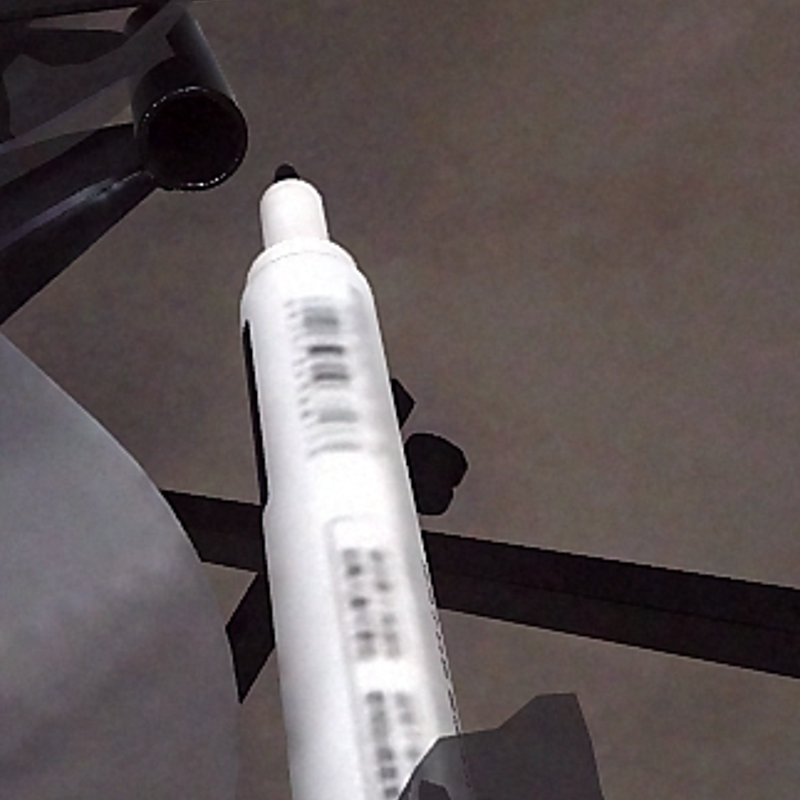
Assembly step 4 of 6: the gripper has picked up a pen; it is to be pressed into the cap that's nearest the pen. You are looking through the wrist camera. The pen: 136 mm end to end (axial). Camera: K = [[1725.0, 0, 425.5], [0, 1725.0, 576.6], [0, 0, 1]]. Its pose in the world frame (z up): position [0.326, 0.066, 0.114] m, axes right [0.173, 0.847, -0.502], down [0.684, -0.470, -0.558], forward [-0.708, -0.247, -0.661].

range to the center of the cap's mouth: 23.0 cm
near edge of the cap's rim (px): [177, 99]
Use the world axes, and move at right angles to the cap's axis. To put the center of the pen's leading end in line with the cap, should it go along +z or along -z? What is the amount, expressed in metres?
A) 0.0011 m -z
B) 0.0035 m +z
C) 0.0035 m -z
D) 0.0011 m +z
B
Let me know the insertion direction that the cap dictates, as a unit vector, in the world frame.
[-0.99, -0.11, -0.06]
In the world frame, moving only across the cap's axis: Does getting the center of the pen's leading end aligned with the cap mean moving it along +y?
no
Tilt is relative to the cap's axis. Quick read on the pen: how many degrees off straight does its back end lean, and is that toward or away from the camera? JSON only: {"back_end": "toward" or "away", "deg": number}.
{"back_end": "away", "deg": 8}
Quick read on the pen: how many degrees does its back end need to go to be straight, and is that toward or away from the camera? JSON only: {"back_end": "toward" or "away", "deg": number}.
{"back_end": "toward", "deg": 8}
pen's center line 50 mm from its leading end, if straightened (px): [371, 373]
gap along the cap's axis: 0.0146 m
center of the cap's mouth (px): [193, 141]
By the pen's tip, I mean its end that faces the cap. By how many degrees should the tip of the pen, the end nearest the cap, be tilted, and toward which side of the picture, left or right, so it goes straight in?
8° to the left
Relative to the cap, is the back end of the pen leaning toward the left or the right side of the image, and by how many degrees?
Toward the left side, 8 degrees
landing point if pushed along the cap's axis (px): [265, 120]
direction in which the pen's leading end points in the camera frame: [-0.14, -0.73, 0.67]
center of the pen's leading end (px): [284, 167]
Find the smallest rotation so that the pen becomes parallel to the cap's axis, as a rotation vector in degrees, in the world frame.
[0, -6, 10]
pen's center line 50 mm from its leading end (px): [328, 446]
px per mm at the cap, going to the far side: 7.4
